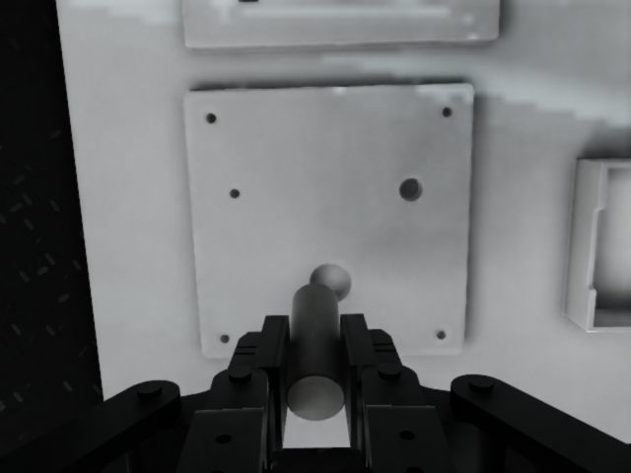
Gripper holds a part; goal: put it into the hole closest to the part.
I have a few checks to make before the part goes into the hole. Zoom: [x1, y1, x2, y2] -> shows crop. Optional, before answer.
[200, 220, 430, 450]
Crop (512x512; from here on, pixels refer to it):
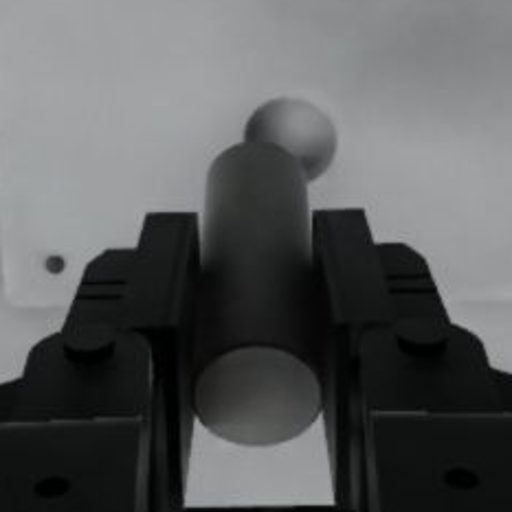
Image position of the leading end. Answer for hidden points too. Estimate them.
x=255, y=184
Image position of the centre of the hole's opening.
x=290, y=141
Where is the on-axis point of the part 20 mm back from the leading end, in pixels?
x=256, y=256
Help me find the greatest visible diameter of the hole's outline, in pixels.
94
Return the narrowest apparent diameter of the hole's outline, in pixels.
89
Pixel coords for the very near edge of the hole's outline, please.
x=290, y=96
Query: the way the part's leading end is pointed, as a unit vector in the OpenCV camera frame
[0.00, -0.40, 0.92]
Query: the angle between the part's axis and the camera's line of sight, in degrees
31
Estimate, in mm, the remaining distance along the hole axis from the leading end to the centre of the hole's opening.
29.2 mm
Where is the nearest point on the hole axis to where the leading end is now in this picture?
x=293, y=195
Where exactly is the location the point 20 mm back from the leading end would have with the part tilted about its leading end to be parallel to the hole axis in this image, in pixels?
x=253, y=231
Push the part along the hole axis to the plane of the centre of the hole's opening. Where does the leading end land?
x=258, y=131
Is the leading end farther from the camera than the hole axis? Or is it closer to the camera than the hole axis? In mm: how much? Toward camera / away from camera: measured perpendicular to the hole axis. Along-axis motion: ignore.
1.9 mm closer
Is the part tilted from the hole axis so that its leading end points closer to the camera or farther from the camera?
Closer
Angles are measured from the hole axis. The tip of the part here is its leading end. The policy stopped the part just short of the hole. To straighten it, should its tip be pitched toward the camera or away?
Its tip should be pitched away from the camera.
